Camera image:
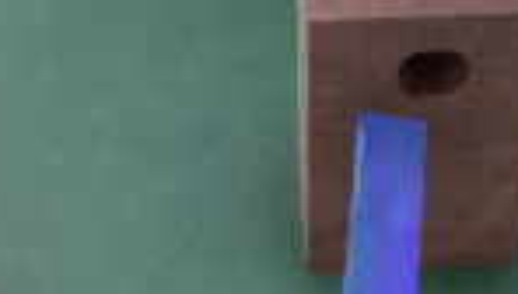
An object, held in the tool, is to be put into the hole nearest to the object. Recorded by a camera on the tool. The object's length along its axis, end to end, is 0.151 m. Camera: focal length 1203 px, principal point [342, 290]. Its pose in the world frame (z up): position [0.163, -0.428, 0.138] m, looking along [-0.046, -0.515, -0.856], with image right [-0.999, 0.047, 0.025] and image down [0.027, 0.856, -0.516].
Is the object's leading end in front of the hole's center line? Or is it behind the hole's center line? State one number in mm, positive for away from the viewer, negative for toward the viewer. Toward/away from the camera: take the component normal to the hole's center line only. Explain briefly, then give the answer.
Leading end at [392, 118], hole at [433, 73]
Gap along the axis ≈ 7.0 mm
Pushed straight in, it lands at [387, 75]
Its miss has a component of 5.3 px toward the viewer
Scale that way ≈ 5.16 px/mm
Offset = 5.3 / 5.16 = 1.0 mm
So: -1.0

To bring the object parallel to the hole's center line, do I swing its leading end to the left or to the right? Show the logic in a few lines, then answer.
Leading end at [392, 118]
20 mm back along its center line: [383, 251]
If it were straight, that would be at [408, 252]
The difference has a component of 25.2 px to the left
At about 8.6 px/mm, that's 25.2 / 8.6 = 2.9 mm
Its back end leans asin(2.9 / 20) = 8° that way, so its leading end points to the right
So: left

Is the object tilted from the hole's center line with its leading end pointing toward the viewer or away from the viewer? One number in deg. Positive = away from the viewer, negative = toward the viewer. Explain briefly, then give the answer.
If it were straight, the object would be seen about 51° from end-on
It's seen about 50° from end-on
Its back end leans 51 - 50 = 1° toward the viewer, so its leading end points away from the viewer
So: 1

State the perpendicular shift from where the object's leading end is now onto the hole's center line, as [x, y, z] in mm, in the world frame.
[-5.9, -0.2, -0.1]

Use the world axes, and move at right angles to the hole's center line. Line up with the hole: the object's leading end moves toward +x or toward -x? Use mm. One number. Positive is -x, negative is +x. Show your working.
Move to the right ≈ 5.8 mm, along [-0.99, -0.03, 0.16]
Move away from the viewer ≈ 1.0 mm, along [-0.16, 0.00, -0.99]
x: 5.8 × -0.99 + 1.0 × -0.16 = -5.9 mm
So: 5.9

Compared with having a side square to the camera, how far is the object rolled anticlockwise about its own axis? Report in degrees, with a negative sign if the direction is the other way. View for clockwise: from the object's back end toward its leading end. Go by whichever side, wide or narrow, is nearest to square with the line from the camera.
-8
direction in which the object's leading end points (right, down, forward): [0.08, -0.85, 0.52]
